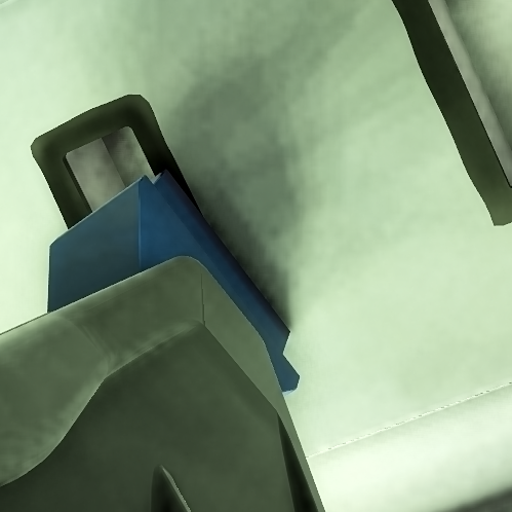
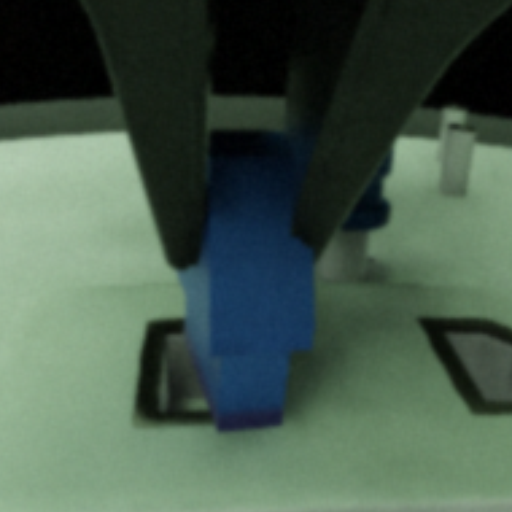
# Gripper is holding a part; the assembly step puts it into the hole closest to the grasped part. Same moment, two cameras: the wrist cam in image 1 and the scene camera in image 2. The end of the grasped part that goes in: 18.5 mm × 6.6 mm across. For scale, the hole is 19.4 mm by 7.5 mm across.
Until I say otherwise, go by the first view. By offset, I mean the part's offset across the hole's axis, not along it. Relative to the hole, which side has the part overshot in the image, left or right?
Right
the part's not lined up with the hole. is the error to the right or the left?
to the right
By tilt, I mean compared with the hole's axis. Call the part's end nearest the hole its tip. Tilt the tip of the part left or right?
Right
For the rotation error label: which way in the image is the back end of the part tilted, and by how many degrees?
Right, 4°
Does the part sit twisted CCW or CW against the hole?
It sits twisted 11° CCW.
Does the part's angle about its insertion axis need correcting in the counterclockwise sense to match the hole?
No.
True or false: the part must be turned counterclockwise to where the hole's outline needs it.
False
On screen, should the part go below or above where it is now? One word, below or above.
above
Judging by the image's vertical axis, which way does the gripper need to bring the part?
Up
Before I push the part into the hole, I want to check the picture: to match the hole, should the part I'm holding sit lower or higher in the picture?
higher
